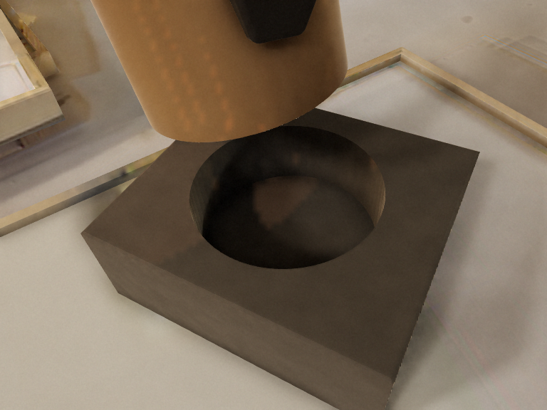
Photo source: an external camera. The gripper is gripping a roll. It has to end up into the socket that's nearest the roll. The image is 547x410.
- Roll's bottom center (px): (246, 85)
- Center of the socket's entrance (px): (285, 187)
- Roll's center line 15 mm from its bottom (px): (232, 42)
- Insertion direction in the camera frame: [0.07, 0.66, 0.75]
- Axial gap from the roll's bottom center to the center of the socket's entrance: 30.4 mm
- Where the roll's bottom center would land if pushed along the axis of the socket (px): (255, 153)

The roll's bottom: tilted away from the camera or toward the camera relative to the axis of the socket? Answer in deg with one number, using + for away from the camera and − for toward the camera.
-8

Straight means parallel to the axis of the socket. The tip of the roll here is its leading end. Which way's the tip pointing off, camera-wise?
Toward the camera.

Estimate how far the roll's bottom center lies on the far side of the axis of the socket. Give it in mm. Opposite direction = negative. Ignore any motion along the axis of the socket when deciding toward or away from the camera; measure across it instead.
19.9

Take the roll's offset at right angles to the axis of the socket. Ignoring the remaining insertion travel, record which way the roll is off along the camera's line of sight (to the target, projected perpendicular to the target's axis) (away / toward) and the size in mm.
Away, 19.9 mm

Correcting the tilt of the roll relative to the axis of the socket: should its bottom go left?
Yes

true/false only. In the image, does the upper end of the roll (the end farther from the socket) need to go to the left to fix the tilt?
false
